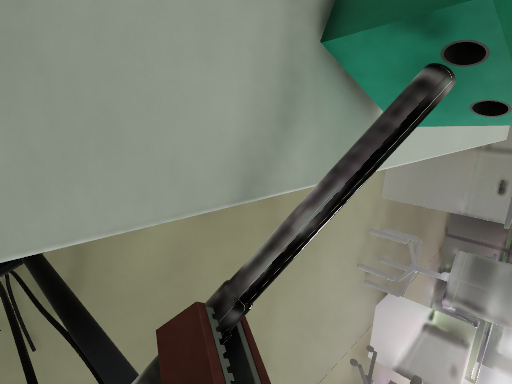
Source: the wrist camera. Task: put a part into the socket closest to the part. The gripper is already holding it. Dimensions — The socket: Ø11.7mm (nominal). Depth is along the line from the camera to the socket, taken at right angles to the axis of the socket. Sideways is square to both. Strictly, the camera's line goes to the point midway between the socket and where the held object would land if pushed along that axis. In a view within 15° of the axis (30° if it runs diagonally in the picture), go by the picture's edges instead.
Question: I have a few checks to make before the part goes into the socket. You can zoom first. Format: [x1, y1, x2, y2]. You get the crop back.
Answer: [302, 0, 512, 210]
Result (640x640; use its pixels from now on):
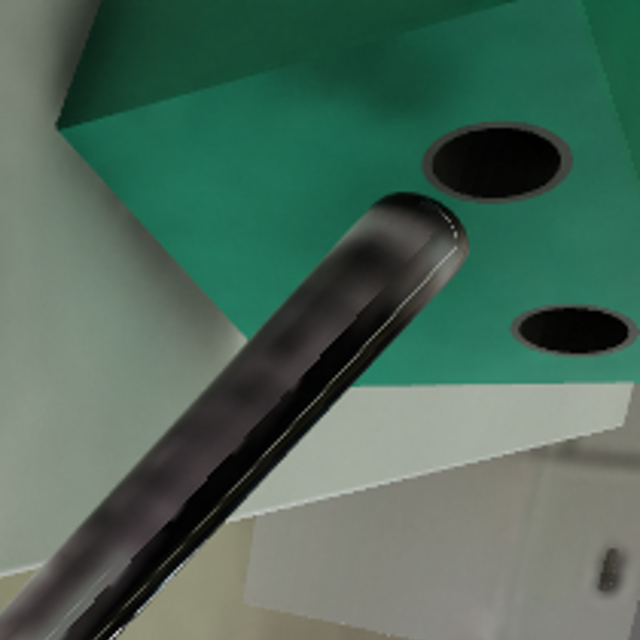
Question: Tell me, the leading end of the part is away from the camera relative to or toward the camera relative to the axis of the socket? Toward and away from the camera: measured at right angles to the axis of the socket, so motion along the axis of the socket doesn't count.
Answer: Toward
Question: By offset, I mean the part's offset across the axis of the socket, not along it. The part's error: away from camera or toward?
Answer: Toward the camera.
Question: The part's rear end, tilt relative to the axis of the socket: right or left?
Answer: Left
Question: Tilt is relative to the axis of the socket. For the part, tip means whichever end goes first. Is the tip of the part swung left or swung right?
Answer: It's swung right.
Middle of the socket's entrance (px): (494, 164)
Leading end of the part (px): (428, 222)
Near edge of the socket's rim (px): (507, 127)
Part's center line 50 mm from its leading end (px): (94, 584)
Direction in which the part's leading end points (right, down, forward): [0.66, -0.74, -0.09]
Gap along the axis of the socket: 10.6 mm
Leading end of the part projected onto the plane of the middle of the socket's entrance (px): (457, 131)
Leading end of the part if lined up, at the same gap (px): (466, 253)
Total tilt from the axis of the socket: 24°
